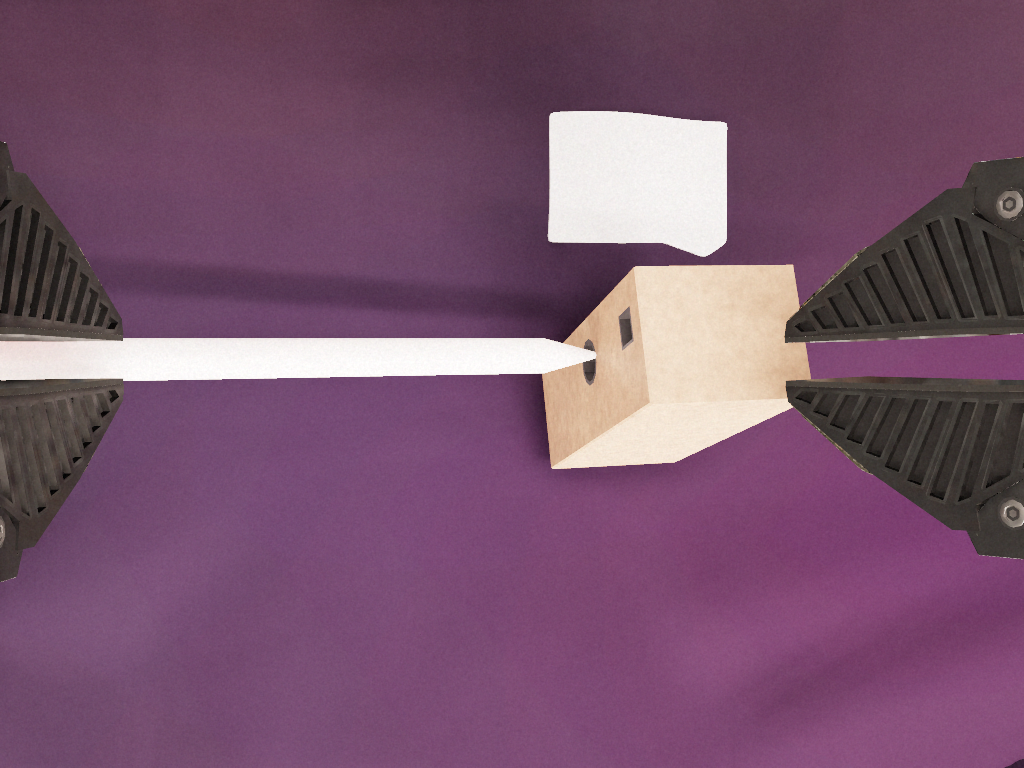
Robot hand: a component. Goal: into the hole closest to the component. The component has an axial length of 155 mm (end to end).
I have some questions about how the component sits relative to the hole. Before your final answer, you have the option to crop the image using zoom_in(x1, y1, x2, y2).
zoom_in(480, 290, 610, 420)
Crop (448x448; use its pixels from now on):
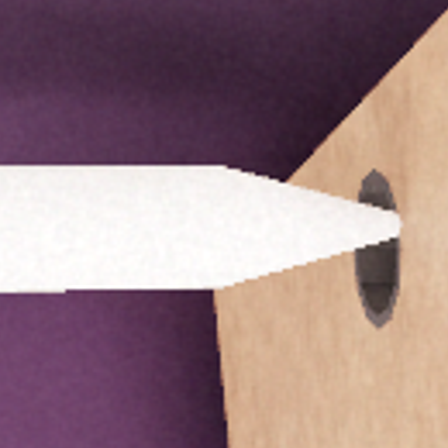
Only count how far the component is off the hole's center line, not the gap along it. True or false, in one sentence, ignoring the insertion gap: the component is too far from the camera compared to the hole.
False, it is not too far from the camera.
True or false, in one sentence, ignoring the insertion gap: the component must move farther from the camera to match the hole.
True, it must move farther from the camera.
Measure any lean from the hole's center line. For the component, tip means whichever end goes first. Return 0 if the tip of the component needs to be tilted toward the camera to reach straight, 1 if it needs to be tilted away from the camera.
0
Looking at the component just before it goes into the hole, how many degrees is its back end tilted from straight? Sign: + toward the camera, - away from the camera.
+14°
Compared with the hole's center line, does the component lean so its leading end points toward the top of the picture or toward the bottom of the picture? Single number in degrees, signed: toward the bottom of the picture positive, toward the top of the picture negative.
+1
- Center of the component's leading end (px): (399, 224)
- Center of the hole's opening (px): (376, 249)
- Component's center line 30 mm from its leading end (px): (31, 228)
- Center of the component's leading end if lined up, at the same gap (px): (373, 249)
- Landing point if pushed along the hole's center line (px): (402, 224)
